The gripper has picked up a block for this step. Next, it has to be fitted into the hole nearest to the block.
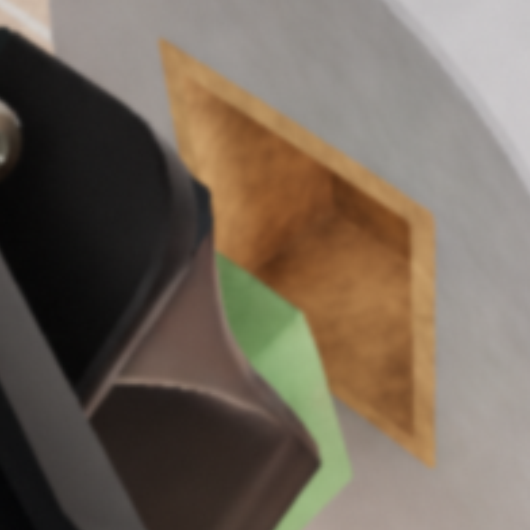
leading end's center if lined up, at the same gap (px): (232, 312)
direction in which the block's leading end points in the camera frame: [0.68, -0.69, 0.25]
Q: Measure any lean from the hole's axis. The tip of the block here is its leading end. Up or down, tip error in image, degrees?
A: Up 7°
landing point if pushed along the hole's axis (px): (301, 273)
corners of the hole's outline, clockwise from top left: (178, 69), (409, 220), (416, 441), (219, 293)
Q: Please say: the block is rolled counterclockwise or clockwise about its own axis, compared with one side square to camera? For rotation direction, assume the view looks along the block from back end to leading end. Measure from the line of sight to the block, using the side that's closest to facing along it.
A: counterclockwise
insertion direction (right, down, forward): [0.72, -0.58, 0.38]
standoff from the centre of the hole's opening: 10.9 mm
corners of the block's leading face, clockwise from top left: (94, 162), (306, 310), (360, 473), (175, 334)
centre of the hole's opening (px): (301, 262)
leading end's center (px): (232, 323)
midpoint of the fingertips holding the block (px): (170, 426)
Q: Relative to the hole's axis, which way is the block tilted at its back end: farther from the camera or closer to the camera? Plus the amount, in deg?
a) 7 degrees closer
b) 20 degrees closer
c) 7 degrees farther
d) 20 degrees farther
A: c
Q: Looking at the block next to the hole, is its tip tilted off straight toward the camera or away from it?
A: Its tip is tilted off toward the camera.
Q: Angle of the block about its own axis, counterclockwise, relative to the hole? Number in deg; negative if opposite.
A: 0
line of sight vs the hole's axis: 64 degrees
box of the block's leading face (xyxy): [94, 162, 360, 473]
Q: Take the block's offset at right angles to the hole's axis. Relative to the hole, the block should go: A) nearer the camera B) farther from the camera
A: A
